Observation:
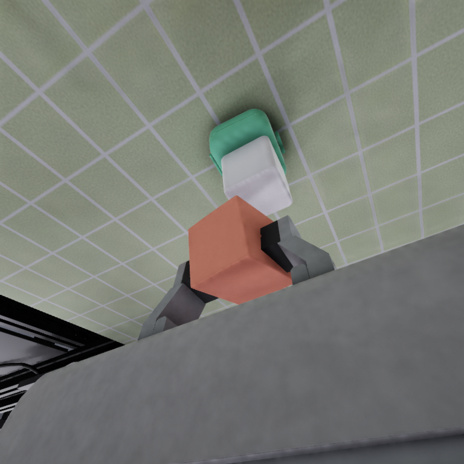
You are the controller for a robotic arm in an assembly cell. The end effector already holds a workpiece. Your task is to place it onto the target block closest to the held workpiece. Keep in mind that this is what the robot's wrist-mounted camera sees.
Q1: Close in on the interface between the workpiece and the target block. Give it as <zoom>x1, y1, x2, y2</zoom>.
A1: <zoom>70, 90, 310, 330</zoom>
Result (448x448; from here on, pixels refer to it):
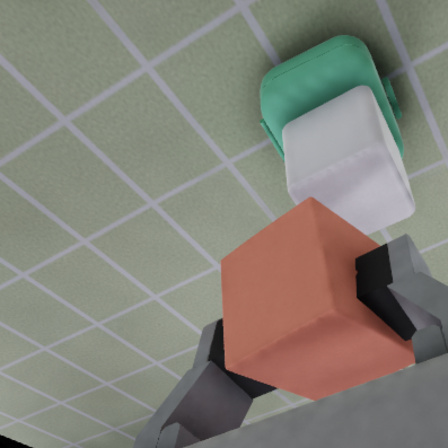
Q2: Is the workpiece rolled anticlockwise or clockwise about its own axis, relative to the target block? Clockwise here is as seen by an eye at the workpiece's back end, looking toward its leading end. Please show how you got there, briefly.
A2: Across its leading end, its midline runs from (265, 285) to (355, 224)
Matched to the target block, that would run from (255, 278) to (364, 233)
So it's rolled about 16° anticlockwise
Final answer: Anticlockwise
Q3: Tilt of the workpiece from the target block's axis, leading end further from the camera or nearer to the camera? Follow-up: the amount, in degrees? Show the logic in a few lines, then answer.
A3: Leading end at (307, 256)
30 mm back along its center line: (320, 351)
If it were straight, that would be at (318, 345)
The difference has a component of 6.6 px further from the camera
At about 2.35 px/mm, that's 6.6 / 2.35 = 2.8 mm
Its back end leans asin(2.8 / 30) = 5° that way, so its leading end points nearer to the camera
Final answer: 5° nearer
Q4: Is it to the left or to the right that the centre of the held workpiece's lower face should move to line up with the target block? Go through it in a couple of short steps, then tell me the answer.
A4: Leading end at (307, 256), target block at (352, 202)
Gap along the axis ≈ 22.5 mm
Pushed straight on, it lands at (301, 205)
Its miss has a component of 51.0 px to the left
Scale that way ≈ 3.21 px/mm
Offset = 51.0 / 3.21 = 15.9 mm
Final answer: Right
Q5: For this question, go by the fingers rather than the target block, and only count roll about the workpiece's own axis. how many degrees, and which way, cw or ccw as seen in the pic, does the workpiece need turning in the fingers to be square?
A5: 12° cw
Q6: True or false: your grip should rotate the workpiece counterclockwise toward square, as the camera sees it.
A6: False
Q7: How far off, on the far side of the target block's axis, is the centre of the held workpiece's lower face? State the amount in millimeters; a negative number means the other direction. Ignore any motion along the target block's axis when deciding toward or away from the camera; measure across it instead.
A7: -2.7
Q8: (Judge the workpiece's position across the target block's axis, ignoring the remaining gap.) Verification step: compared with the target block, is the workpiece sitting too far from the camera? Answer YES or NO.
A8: NO
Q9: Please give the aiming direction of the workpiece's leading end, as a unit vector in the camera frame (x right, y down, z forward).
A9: [-0.10, -0.78, 0.62]
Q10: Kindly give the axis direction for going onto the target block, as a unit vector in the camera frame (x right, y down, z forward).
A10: [-0.08, -0.72, 0.69]
